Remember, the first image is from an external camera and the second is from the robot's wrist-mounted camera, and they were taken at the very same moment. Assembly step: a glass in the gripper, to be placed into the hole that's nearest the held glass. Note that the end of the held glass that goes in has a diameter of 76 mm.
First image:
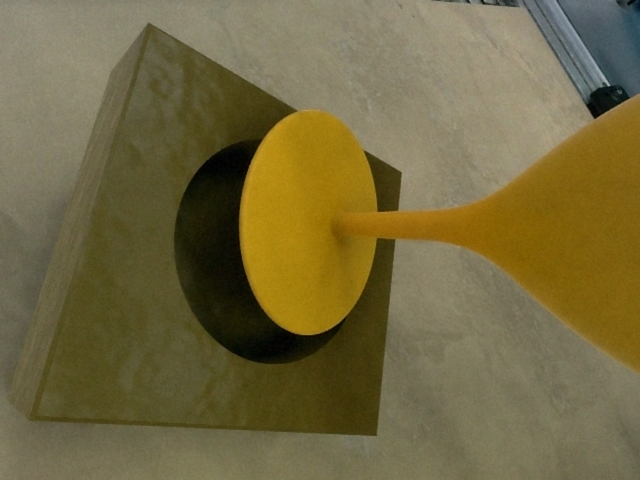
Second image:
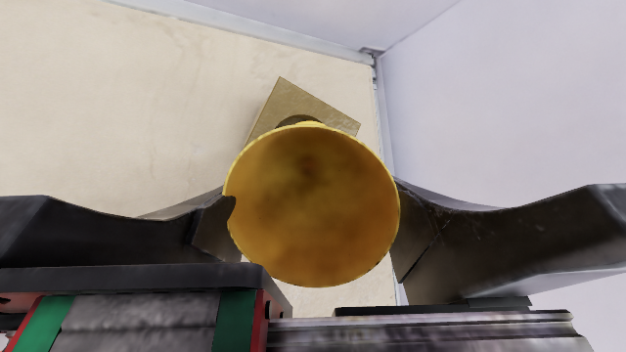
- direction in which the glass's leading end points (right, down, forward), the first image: [-0.81, -0.04, 0.59]
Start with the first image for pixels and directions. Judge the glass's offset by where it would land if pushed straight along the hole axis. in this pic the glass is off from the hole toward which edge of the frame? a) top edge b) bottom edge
a
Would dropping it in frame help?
Yes
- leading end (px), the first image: [317, 223]
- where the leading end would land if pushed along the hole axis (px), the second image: [307, 154]
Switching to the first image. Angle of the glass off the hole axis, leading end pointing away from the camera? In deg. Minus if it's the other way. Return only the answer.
-11
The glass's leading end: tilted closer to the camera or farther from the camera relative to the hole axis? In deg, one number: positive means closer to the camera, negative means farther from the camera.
11
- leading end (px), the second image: [309, 154]
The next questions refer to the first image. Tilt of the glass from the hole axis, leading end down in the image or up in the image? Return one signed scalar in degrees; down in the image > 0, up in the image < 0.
-12
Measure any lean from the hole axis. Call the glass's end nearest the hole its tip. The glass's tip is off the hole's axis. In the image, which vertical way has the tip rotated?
Up
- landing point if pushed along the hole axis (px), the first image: [295, 229]
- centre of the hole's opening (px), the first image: [281, 248]
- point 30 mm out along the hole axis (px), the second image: [307, 146]
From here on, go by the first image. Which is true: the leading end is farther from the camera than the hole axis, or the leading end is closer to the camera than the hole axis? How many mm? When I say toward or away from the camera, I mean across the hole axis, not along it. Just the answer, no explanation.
farther, 8 mm
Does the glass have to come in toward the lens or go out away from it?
in
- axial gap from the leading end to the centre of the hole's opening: 13 mm
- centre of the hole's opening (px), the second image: [302, 147]
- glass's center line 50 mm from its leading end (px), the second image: [310, 163]
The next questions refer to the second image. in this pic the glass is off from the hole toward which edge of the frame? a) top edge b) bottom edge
b
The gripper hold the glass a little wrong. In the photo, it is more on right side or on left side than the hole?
Right side
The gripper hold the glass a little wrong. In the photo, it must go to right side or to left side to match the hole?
Left side
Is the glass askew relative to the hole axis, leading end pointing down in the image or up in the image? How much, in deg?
up, 11°
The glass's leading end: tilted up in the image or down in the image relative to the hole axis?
up
